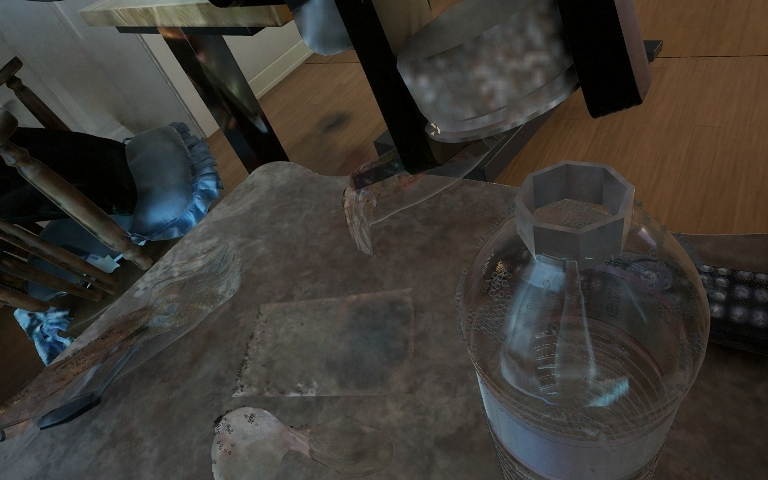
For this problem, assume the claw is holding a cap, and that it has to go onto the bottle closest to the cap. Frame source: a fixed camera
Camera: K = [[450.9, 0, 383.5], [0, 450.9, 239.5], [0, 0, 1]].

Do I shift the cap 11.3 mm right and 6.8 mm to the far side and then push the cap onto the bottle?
Not yet. Swing the cap's tail end 14° right and 5° to the near side, pivoting on its leading end. Then make that move, and guide it straight on.

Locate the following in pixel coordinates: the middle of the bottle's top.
(571, 194)

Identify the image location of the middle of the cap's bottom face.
(504, 92)

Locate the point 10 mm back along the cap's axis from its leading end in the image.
(483, 38)

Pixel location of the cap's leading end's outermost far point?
(508, 58)

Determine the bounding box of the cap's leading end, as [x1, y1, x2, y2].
[425, 43, 598, 144]

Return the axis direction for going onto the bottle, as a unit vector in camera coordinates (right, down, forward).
[0.28, 0.69, 0.67]

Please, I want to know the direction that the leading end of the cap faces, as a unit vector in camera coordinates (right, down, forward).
[0.48, 0.72, 0.51]

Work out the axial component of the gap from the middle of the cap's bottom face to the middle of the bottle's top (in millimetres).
30.7 mm

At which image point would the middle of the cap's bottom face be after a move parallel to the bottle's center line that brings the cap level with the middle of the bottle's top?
(518, 218)

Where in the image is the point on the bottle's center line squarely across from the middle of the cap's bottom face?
(571, 62)
